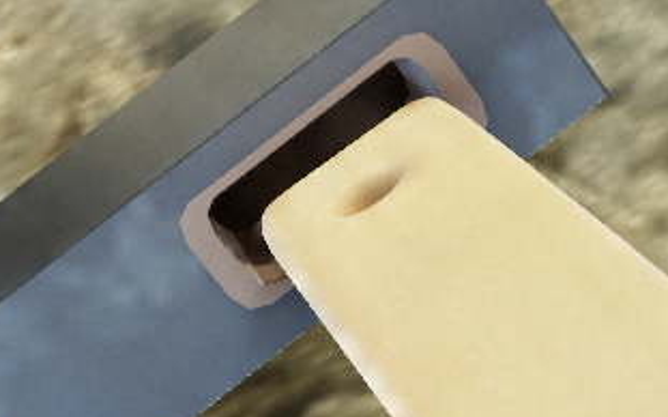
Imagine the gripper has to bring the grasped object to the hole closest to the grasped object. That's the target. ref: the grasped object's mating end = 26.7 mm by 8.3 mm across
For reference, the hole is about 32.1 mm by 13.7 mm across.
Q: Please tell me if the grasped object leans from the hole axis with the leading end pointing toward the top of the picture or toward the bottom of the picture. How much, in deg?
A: Up, 1°

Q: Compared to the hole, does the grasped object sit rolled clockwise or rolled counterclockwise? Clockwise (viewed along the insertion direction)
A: Clockwise

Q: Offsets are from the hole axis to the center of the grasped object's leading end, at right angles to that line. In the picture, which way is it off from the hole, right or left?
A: right

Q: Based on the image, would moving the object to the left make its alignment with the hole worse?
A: No

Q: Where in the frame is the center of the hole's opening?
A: (335, 172)

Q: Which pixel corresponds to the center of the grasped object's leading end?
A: (355, 174)

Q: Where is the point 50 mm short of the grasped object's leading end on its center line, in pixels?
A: (471, 296)

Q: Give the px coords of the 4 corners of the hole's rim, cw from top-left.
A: (196, 210), (407, 46), (471, 134), (264, 295)

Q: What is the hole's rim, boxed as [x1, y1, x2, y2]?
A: [196, 46, 471, 295]

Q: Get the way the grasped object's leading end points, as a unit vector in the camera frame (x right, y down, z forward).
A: [-0.20, -0.25, 0.95]

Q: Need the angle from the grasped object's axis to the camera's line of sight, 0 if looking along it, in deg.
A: 18°

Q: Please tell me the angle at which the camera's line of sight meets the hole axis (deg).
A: 17°

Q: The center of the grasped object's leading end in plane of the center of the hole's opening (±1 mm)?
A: No

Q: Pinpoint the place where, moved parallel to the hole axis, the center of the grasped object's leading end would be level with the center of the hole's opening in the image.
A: (348, 167)

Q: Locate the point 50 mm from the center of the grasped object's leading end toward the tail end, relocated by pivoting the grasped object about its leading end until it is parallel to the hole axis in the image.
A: (467, 286)
